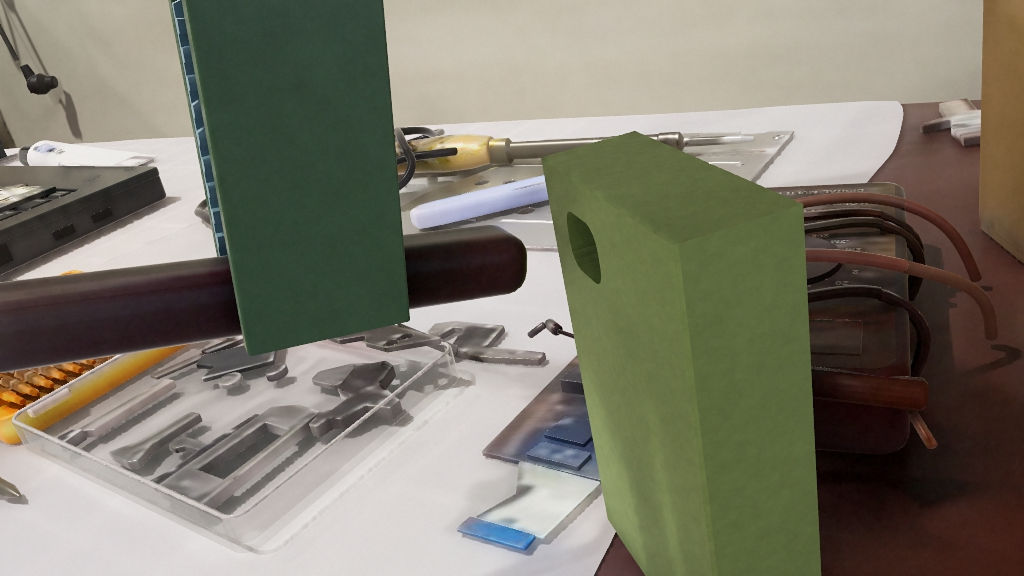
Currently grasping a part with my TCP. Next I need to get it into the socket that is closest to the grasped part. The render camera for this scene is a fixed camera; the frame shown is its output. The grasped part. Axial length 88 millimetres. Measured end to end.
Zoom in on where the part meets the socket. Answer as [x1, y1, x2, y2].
[340, 130, 600, 390]
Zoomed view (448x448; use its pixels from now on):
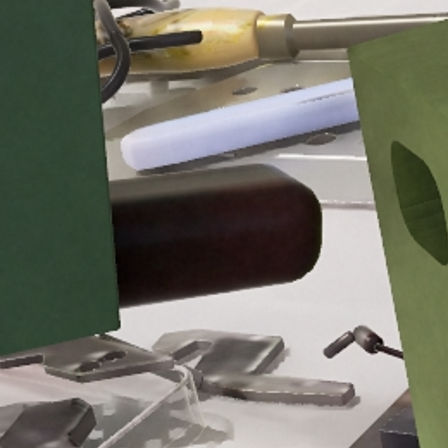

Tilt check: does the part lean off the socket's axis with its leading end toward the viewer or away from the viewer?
Away

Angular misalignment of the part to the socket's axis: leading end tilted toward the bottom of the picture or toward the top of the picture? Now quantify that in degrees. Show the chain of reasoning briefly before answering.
Leading end at (306, 217)
10 mm back along its center line: (214, 230)
If it were straight, that would be at (212, 246)
The difference has a component of 14.8 px toward the top of the picture
At about 10.09 px/mm, that's 14.8 / 10.09 = 1.5 mm
Its tail end leans asin(1.5 / 10) = 9° that way, so its leading end points toward the bottom of the picture
Final answer: 9° down
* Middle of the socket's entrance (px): (419, 202)
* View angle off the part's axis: 66°
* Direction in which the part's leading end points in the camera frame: [0.91, -0.14, 0.40]
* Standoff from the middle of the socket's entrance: 11.7 mm
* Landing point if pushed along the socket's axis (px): (412, 184)
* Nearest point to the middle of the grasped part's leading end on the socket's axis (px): (313, 235)
